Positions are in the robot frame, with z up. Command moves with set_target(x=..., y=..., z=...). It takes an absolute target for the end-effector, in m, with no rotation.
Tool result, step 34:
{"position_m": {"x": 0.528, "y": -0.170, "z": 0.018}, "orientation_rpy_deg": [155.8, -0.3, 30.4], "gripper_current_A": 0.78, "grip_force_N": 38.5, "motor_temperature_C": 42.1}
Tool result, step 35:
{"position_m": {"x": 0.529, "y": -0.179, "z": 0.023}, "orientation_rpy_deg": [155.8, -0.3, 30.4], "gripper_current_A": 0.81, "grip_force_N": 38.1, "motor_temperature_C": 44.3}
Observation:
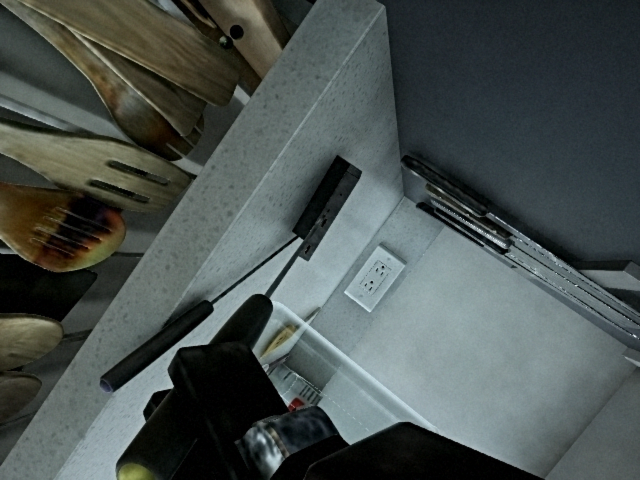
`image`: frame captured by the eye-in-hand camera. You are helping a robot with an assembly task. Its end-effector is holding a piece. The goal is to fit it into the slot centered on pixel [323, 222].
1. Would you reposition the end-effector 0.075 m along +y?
set_target(x=0.529, y=-0.104, z=0.023)
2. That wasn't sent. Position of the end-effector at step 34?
{"x": 0.528, "y": -0.170, "z": 0.018}
